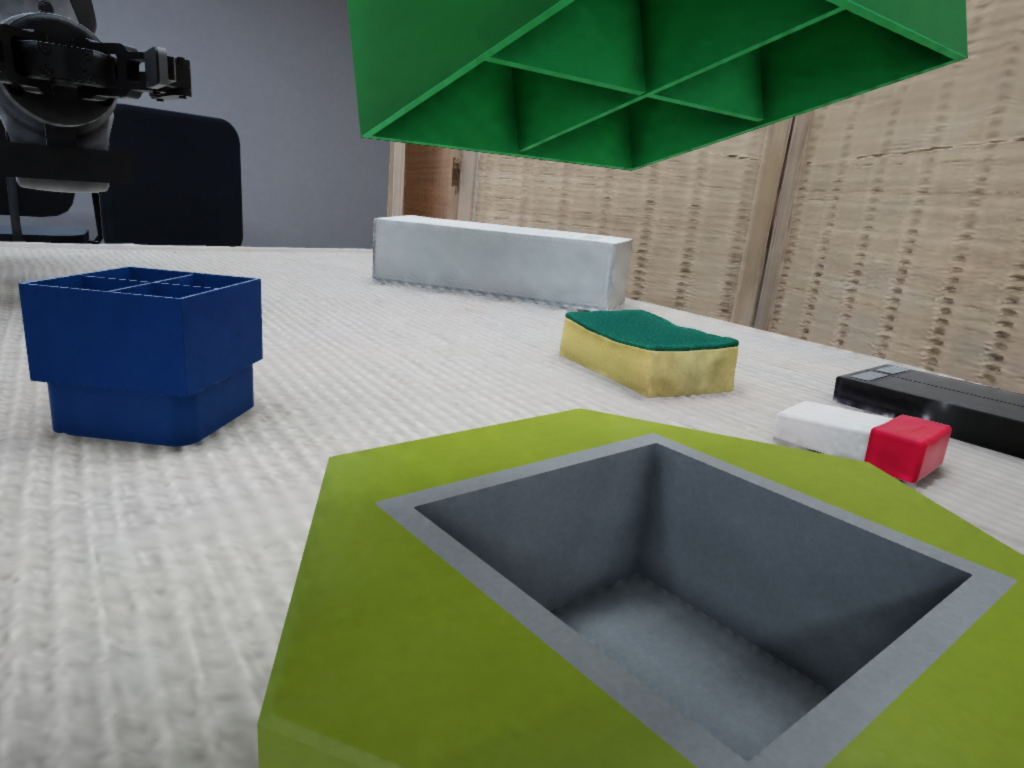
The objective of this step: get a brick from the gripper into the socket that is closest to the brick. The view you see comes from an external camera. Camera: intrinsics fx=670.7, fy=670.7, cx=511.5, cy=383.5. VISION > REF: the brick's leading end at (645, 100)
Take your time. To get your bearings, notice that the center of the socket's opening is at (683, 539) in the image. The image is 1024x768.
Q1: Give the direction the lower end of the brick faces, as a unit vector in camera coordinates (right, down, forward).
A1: [0.08, 0.99, 0.07]

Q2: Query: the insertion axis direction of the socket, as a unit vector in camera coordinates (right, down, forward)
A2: [-0.08, 0.96, 0.28]

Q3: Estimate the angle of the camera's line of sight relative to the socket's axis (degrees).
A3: 63

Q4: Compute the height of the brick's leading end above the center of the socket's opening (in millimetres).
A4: 67.9

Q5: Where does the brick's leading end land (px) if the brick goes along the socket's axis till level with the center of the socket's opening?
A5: (594, 515)

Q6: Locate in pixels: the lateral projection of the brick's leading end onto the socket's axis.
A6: (755, 102)

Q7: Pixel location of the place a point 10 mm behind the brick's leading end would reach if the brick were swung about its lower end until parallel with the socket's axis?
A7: (655, 25)

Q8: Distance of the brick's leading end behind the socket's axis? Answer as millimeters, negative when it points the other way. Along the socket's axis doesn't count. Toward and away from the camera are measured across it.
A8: +3.2

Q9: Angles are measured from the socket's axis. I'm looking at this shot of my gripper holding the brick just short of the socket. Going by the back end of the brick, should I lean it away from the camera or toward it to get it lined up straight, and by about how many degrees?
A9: Toward the camera, 10°

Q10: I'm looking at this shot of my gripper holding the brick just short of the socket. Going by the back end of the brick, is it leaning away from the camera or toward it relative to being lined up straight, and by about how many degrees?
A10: Away from the camera, 10°

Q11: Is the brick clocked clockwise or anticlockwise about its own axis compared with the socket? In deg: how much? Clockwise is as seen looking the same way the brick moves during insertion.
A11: 1 degree clockwise

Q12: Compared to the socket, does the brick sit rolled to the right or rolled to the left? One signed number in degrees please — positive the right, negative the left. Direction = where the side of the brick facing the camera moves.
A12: -1

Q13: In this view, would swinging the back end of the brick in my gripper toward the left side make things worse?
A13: Yes

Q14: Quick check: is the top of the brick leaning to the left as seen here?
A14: Yes.

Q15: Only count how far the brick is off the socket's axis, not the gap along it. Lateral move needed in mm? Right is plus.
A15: 15.3 mm

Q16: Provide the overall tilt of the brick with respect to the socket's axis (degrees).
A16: 15
